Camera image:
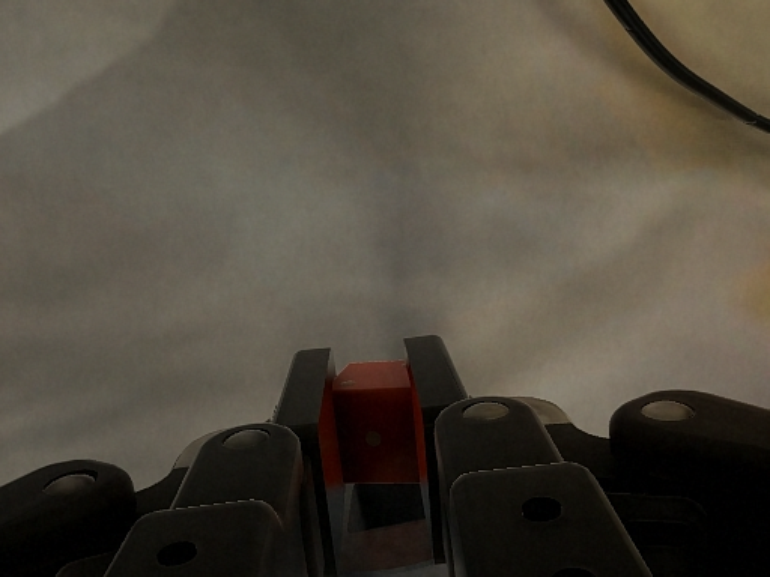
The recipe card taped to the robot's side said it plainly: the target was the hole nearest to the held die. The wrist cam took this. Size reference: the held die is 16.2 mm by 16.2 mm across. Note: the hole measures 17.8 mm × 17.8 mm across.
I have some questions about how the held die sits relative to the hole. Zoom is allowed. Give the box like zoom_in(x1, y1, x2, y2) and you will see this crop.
zoom_in(220, 260, 490, 530)
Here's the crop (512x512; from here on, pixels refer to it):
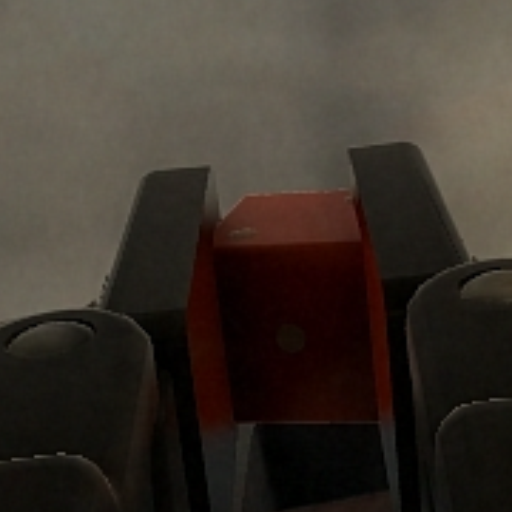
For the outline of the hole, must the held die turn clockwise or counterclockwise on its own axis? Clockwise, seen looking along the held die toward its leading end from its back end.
counterclockwise
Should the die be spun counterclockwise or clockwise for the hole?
Counterclockwise
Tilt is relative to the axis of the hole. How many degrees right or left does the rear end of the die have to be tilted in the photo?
6° left.
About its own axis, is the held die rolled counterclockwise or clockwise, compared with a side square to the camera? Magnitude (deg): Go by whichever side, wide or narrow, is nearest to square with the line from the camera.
16° clockwise
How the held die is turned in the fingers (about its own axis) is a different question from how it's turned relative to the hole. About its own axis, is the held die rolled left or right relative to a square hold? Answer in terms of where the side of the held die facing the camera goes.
left
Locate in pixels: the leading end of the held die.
(323, 386)
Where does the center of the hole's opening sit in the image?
(341, 449)
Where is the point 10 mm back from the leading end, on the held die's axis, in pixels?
(310, 281)
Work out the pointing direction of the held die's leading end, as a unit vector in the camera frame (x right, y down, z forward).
[0.12, 0.97, 0.19]
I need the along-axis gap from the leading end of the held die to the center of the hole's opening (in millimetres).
6
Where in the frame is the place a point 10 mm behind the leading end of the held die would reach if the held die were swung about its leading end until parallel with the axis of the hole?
(298, 284)
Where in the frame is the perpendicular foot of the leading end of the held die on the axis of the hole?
(326, 385)
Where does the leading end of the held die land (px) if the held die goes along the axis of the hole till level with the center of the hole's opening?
(339, 450)
